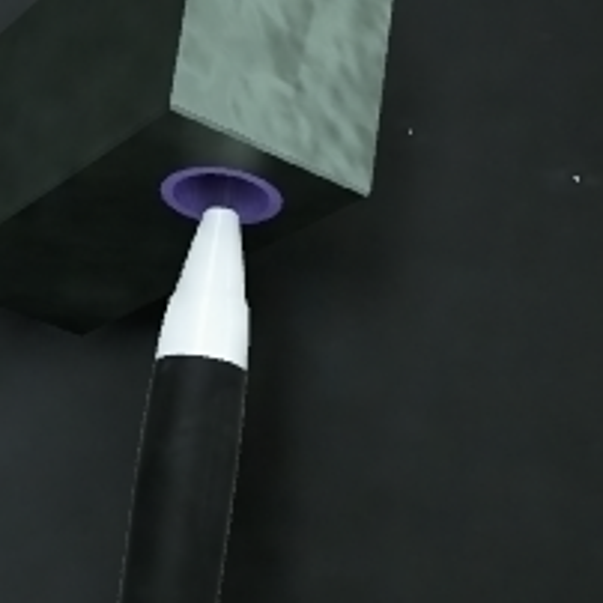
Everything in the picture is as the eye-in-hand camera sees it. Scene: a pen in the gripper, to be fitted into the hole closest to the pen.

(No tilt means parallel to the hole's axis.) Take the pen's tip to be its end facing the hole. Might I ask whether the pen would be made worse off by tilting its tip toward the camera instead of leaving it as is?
Yes
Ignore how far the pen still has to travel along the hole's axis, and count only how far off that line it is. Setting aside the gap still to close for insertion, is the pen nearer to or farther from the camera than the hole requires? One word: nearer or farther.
nearer
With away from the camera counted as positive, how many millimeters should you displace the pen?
2.2 mm
